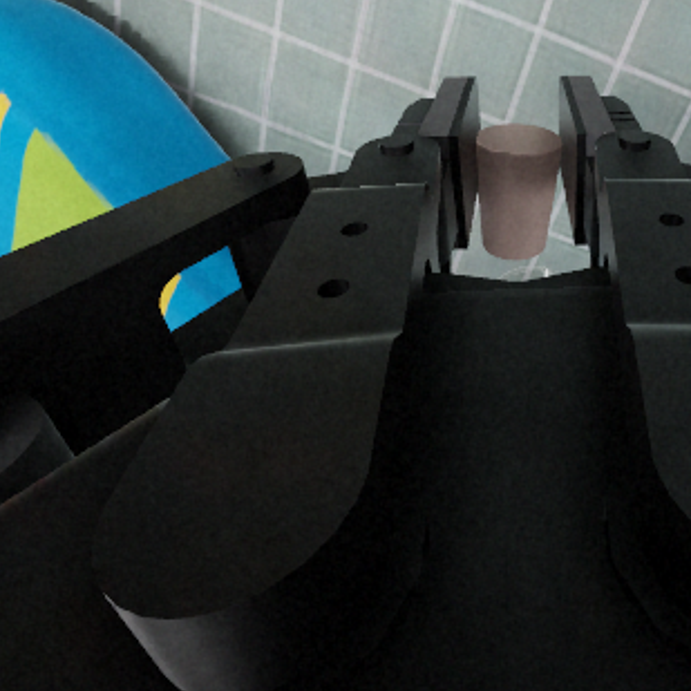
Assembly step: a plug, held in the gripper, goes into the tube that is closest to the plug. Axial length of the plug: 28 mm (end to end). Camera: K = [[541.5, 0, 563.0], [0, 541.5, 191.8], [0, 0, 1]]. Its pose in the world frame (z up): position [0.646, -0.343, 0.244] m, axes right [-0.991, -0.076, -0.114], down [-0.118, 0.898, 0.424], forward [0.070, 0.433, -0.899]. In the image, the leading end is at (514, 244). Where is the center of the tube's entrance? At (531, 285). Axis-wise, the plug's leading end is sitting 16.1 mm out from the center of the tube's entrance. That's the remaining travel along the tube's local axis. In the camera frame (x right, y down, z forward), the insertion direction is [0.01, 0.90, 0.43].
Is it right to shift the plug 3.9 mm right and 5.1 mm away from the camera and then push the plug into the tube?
No. Swing the plug's back end 5° left, pivoting on its leading end. Then make that move, and guide it straight in.
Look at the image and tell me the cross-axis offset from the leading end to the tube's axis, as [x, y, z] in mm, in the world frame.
[-2.7, -0.3, -5.8]
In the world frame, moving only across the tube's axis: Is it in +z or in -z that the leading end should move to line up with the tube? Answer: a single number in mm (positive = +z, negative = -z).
-5.8
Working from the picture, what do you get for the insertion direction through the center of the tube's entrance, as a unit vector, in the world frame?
[-0.08, 1.00, -0.01]
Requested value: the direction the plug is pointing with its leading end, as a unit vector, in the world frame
[0.00, 1.00, -0.01]
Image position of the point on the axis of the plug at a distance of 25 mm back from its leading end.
(518, 148)
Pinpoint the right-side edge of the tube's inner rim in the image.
(563, 283)
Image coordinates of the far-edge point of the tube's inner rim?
(530, 268)
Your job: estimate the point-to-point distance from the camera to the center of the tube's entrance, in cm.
14.6 cm
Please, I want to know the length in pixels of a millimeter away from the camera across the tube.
2.2
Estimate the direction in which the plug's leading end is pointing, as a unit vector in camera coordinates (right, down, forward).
[-0.08, 0.90, 0.44]
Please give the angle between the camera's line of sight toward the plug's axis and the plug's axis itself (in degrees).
58°
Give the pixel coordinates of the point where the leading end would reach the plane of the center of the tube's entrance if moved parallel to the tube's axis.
(517, 298)
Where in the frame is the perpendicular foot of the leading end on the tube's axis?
(529, 232)
